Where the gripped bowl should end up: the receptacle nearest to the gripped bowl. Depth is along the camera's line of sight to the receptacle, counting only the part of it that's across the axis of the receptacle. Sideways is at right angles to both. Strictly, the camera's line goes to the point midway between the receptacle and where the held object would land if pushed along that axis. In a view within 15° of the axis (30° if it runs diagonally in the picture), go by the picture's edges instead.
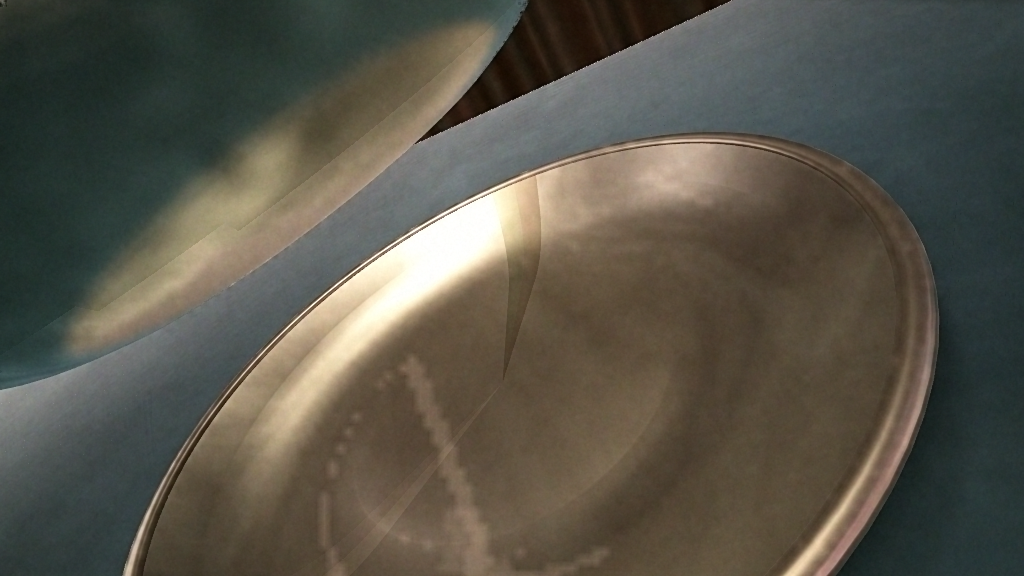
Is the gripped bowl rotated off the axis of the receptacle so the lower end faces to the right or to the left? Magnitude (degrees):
5° right
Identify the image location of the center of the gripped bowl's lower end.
[296, 175]
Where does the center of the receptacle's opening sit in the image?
[467, 328]
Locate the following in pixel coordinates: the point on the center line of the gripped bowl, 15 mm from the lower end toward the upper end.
[222, 89]
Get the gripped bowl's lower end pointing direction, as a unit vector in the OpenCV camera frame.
[0.51, 0.71, 0.48]
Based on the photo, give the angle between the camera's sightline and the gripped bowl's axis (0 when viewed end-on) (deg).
82
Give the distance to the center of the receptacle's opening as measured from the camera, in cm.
10.4 cm
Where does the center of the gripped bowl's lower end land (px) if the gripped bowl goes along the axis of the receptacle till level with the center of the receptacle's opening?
[421, 349]
